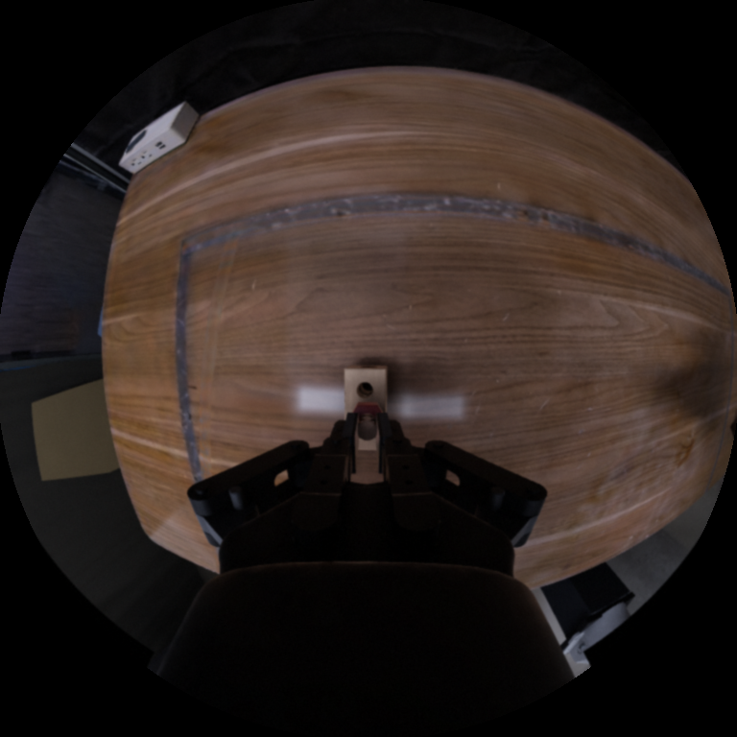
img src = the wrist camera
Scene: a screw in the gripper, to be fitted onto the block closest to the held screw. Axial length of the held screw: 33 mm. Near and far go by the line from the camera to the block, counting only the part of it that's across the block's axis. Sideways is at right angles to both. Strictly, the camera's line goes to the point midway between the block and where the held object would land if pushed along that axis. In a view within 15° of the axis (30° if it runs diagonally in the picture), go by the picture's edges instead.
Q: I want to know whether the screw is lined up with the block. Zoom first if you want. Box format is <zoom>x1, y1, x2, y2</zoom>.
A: <zoom>270, 320, 430, 480</zoom>
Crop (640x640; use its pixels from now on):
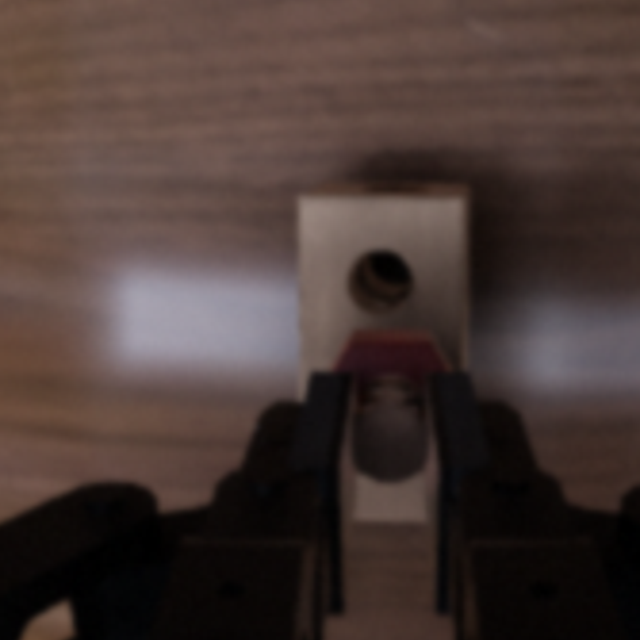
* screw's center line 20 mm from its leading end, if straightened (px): (377, 426)
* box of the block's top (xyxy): [296, 193, 466, 525]
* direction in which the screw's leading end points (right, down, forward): [0.00, -0.06, 1.00]
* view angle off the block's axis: 16°
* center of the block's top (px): (380, 365)
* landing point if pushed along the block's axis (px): (392, 387)
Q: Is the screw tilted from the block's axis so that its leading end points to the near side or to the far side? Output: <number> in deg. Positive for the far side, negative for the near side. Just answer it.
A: 4
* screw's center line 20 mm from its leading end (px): (390, 422)
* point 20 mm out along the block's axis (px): (366, 396)
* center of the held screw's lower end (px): (390, 391)
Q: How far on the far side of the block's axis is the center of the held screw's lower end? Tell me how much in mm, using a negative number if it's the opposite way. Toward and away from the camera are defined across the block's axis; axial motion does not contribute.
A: 3.0
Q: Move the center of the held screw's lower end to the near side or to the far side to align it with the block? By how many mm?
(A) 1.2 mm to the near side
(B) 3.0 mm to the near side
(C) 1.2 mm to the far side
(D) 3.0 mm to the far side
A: B
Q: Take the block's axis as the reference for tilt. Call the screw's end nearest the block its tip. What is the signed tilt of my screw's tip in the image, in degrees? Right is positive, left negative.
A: -5°
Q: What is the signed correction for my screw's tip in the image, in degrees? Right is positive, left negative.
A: 5°
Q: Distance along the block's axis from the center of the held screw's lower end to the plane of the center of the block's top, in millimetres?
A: Unclear from this far: probably 0 to 15 mm. A closer look would settle it.
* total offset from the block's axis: 4.5 mm
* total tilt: 6°
